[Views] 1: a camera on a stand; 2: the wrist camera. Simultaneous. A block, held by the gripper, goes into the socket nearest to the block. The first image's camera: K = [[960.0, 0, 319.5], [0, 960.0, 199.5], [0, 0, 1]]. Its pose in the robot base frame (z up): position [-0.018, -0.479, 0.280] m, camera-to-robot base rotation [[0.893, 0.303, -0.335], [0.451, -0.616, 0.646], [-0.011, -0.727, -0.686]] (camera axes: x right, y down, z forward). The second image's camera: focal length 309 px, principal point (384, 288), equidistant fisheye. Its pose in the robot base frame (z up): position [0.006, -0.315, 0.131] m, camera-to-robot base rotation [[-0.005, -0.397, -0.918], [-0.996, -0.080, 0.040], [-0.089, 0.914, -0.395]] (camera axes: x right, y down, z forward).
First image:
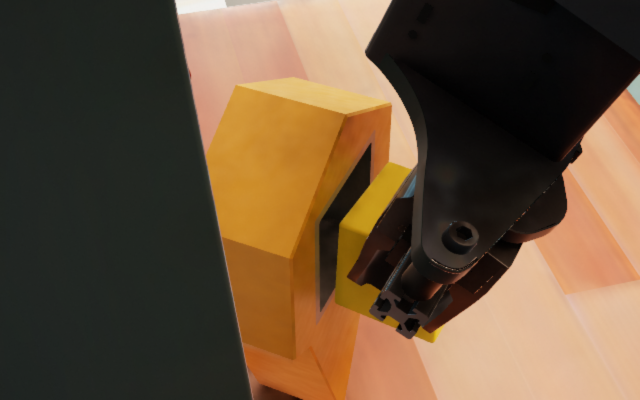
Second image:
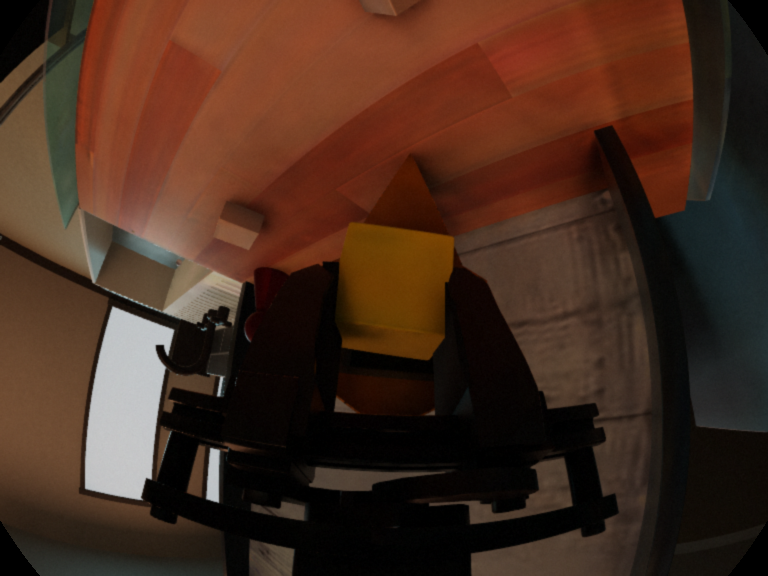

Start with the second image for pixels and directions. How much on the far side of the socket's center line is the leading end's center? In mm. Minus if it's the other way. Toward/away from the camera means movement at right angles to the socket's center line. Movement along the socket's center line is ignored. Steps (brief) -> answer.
The second image: leading end at (390, 312), socket at (396, 322)
The first image: leading end at (360, 231), socket at (345, 227)
Let g be the gap along the axis, d the offset away from the second image's camera, and s the offset to the right in the second image
s ≈ -1.6 mm
In the second image it looks 3.2 mm out along the axis: 0.3 g + 0.95 d + 0.02 s = 3.2
In the first image it looks 4.2 mm out along the axis: 0.96 g + 0.22 d - 0.15 s = 4.2
Solving: g = 3.6 mm, d = 2.3 mm
So: 2.3
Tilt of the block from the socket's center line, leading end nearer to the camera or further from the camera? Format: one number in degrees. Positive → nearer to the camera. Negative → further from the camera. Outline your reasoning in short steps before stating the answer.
If it were straight, the block would be seen about 19° from end-on
It's seen about 20° from end-on
Its rear end leans 20 - 19 = 1° further from the camera, so its leading end points nearer to the camera
So: 1
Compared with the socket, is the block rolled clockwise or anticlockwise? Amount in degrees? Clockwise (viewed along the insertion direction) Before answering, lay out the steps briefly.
Across its leading end, its midline runs from (347, 306) to (433, 319)
Matched to the socket, that would run from (347, 308) to (433, 317)
So it's rolled about 3° clockwise
So: 3° clockwise
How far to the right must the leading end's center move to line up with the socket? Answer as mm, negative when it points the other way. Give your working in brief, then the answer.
Leading end at (390, 312), socket at (396, 322)
Gap along the axis ≈ 3.6 mm
Pushed straight in, it lands at (390, 316)
Its miss has a component of 4.7 px to the left
Scale that way ≈ 2.9 px/mm
Offset = 4.7 / 2.9 = 1.6 mm
So: 1.6
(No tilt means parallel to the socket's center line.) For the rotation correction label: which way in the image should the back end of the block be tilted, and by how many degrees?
Left, 4°
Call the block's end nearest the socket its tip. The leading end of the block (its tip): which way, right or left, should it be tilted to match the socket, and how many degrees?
Right, 4°
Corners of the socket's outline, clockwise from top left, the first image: (371, 141), (368, 231), (319, 313), (319, 222)
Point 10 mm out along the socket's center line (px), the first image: (380, 238)
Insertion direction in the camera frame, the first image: [-0.91, -0.27, 0.30]
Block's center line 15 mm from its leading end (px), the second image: (392, 295)
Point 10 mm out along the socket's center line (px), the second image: (395, 312)
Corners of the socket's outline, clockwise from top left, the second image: (353, 275), (446, 281), (442, 374), (340, 365)
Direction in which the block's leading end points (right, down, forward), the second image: [-0.02, 0.41, 0.91]
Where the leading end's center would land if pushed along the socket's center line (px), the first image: (348, 227)
